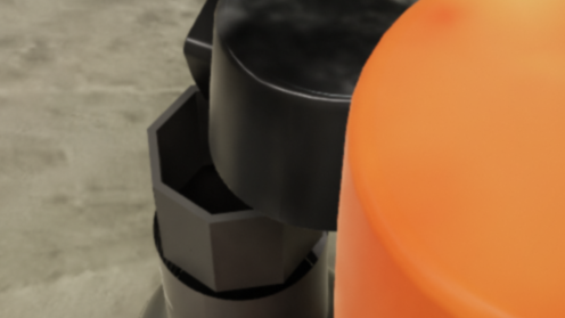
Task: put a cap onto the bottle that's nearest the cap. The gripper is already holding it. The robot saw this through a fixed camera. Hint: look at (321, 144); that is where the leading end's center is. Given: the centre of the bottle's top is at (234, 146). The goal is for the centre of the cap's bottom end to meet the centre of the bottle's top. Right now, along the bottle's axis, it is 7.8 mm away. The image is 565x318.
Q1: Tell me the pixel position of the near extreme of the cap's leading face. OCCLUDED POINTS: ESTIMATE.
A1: (327, 234)
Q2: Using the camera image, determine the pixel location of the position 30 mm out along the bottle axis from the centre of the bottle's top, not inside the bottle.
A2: (226, 14)
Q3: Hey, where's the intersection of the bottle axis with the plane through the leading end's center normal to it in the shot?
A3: (232, 115)
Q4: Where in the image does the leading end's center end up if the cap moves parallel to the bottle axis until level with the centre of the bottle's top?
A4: (320, 174)
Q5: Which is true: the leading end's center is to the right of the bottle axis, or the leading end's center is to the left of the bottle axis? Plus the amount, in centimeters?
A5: right, 1.3 cm
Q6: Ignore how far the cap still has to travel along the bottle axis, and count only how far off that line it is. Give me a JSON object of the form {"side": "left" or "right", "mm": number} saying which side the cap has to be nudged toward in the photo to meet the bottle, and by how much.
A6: {"side": "left", "mm": 13}
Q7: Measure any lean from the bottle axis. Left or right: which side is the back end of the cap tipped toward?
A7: Right
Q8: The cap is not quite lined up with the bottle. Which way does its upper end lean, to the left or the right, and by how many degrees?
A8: To the right, 5°
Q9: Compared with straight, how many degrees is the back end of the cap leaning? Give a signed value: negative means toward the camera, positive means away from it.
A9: +8°
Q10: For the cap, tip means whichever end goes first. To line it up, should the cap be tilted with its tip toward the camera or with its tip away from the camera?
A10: Tilt it 8° with its tip away from the camera.
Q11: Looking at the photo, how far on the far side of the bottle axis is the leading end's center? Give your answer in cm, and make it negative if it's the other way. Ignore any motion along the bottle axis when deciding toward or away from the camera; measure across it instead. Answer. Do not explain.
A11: -0.6
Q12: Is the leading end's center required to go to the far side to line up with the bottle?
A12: yes
